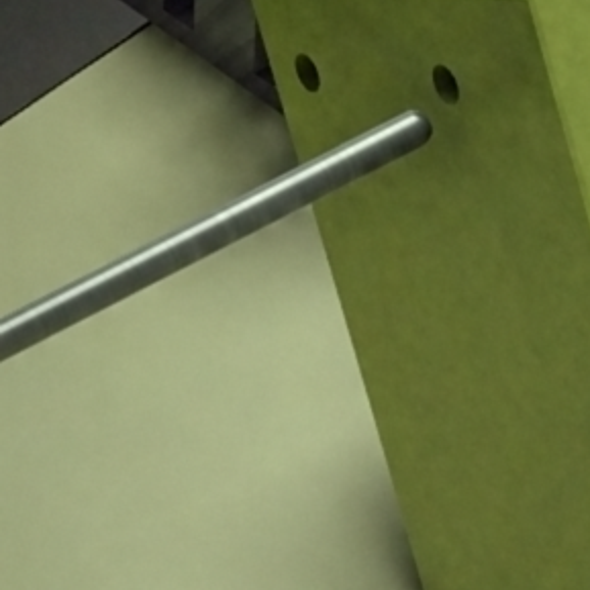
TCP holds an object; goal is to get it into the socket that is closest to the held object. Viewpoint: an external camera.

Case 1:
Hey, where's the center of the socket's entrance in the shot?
(445, 84)
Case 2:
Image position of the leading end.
(429, 121)
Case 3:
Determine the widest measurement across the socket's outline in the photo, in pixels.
44
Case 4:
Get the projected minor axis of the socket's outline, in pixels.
22
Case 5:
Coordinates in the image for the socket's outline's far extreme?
(435, 89)
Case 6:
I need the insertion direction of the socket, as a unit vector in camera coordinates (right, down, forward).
[0.76, -0.36, 0.54]
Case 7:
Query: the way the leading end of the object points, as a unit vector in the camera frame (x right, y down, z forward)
[0.81, -0.43, 0.40]
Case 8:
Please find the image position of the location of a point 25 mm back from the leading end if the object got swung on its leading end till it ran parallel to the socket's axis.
(251, 198)
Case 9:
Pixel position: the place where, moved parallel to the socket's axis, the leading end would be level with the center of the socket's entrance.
(448, 113)
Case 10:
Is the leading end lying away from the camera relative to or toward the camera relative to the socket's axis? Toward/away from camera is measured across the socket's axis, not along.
away
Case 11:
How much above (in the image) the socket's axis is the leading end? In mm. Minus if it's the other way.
-3.1
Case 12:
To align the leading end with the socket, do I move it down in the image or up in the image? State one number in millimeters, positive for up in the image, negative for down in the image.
3.1
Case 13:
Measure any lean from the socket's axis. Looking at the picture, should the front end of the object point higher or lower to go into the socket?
lower
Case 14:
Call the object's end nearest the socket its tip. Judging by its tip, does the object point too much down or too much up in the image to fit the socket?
up
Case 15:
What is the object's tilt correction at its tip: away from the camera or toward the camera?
The tip needs 9.3° away from the camera.
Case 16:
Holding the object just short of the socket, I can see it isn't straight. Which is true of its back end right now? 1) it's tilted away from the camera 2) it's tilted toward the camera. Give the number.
1
